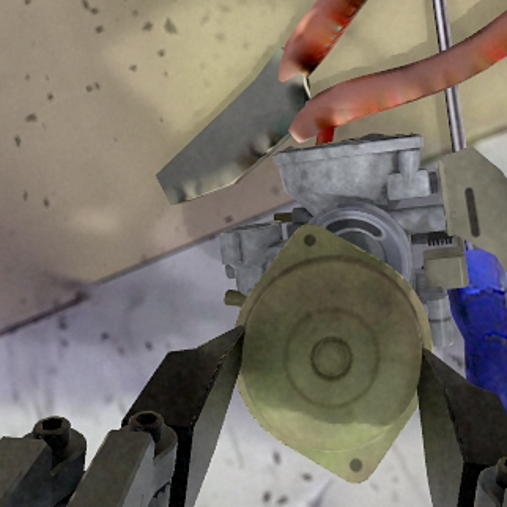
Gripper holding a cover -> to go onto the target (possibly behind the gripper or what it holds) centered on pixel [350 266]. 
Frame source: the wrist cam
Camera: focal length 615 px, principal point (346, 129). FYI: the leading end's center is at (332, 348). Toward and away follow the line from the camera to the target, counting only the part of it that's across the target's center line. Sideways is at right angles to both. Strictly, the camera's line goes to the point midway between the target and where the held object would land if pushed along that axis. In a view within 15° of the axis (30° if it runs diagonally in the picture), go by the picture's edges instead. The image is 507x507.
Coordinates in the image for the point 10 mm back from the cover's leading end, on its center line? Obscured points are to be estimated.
(331, 356)

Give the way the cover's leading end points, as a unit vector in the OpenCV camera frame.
[-0.01, 0.16, 0.99]

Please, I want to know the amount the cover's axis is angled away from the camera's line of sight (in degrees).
10.6°

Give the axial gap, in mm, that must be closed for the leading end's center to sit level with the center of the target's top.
Unclear when looking along the axis: probably 18 to 38 mm. A side view would settle it.

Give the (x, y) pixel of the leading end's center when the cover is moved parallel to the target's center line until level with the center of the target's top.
(342, 322)

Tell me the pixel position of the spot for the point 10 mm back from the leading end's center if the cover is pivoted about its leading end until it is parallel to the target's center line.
(327, 362)

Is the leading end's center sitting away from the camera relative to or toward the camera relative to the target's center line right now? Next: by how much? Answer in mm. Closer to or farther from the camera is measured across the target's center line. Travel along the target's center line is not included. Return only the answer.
away, 16.3 mm

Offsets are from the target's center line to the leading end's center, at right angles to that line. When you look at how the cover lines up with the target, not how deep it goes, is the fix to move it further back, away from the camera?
No

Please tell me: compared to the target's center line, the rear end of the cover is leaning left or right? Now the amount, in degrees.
right, 2.8°

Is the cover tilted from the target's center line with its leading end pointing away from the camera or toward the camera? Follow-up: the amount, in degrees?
away, 9.9°

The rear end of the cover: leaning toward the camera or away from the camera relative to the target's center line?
toward

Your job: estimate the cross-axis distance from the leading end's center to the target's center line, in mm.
17.0 mm
